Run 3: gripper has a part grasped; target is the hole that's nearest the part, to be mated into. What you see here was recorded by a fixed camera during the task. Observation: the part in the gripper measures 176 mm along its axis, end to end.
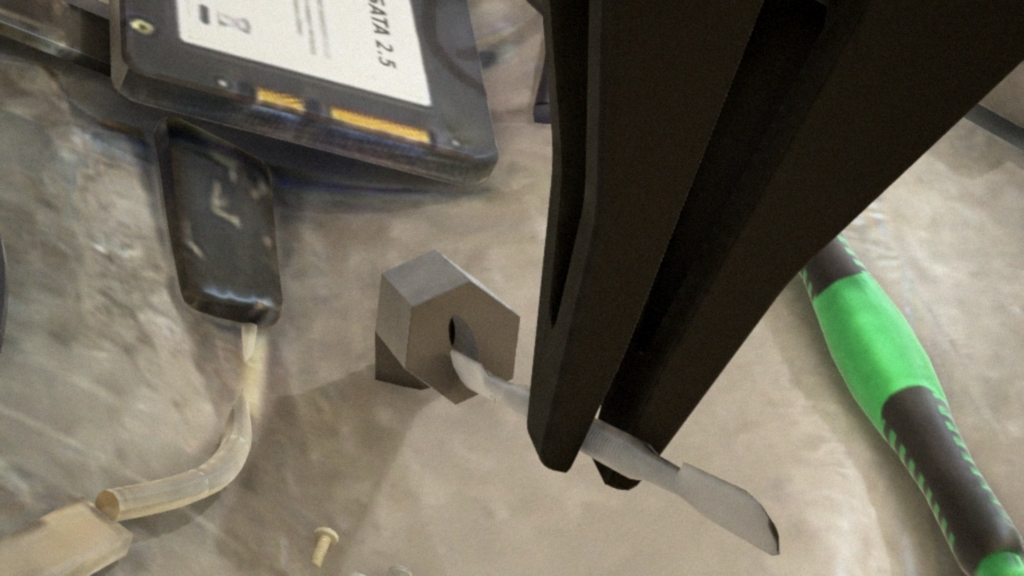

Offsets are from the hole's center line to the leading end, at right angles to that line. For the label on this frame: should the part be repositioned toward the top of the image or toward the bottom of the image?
Top
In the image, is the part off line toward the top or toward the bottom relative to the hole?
Toward the bottom
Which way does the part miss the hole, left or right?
left
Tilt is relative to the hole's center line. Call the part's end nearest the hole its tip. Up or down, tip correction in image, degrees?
Up 4°
